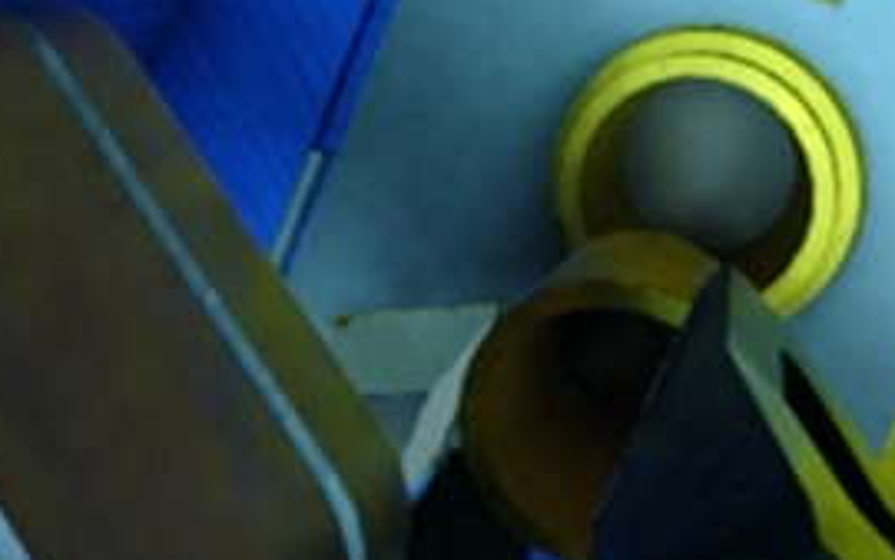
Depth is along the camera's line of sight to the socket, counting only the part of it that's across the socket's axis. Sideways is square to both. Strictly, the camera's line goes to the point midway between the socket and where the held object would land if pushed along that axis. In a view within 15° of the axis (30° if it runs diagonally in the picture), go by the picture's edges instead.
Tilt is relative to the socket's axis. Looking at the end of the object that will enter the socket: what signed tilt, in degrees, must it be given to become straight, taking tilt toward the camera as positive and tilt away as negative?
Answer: -5°

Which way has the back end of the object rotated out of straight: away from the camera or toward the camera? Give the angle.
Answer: Away from the camera, 5°

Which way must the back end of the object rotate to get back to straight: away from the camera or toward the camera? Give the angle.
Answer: Toward the camera, 5°

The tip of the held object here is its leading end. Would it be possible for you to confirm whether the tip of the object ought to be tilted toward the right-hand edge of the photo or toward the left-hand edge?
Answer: It ought to be tilted toward the right-hand edge.

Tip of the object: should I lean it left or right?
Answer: Right.

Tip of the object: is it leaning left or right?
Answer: Left.

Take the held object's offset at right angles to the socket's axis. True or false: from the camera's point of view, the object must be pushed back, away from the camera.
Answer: False

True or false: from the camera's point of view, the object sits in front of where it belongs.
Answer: False
